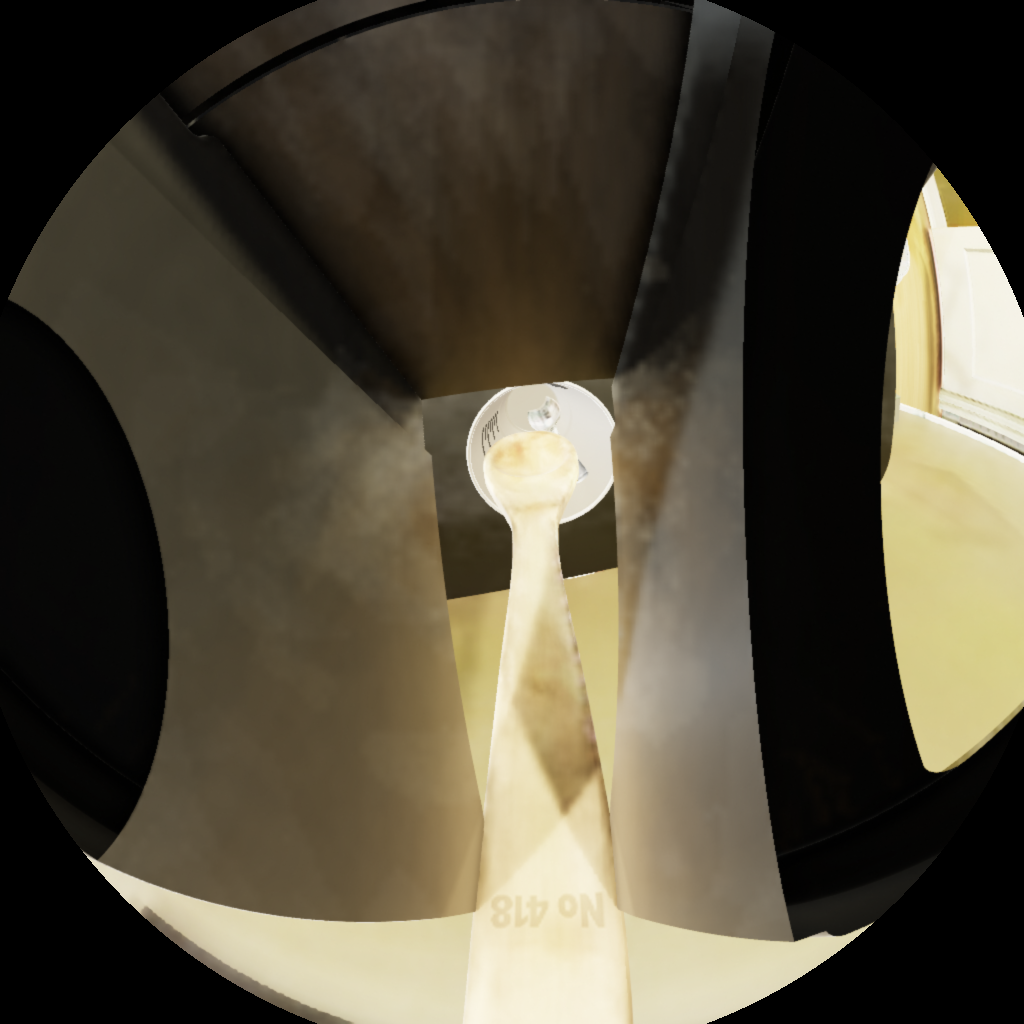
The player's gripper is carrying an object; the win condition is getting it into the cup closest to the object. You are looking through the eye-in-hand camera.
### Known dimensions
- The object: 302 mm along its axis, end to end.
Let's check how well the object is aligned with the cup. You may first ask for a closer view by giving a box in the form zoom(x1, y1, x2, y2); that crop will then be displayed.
zoom(420, 270, 740, 590)
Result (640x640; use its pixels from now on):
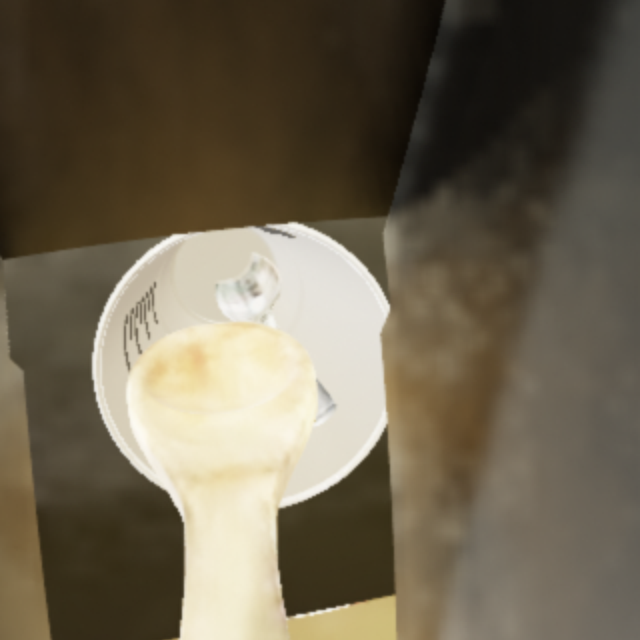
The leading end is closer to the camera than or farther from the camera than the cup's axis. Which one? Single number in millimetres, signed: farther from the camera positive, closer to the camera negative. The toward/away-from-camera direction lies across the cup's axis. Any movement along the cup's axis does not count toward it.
-17
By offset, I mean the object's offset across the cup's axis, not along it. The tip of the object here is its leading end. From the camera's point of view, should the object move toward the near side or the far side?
Toward the far side.
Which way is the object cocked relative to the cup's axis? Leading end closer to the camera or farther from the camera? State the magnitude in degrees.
Closer, 2 degrees
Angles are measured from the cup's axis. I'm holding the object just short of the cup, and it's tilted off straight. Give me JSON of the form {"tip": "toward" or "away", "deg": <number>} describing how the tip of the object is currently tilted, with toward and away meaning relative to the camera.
{"tip": "toward", "deg": 2}
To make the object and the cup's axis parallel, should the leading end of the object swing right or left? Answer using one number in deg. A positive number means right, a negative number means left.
-1
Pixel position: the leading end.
(216, 332)
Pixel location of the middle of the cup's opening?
(249, 373)
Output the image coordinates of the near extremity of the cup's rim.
(219, 226)
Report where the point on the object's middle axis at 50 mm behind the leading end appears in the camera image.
(219, 391)
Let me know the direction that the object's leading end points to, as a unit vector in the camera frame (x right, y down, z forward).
[0.02, -0.46, 0.89]
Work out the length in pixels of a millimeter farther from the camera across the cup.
3.0
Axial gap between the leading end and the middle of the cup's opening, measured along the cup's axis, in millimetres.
9 mm
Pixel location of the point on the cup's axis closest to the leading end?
(251, 382)
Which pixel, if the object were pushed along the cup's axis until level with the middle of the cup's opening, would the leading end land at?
(215, 325)
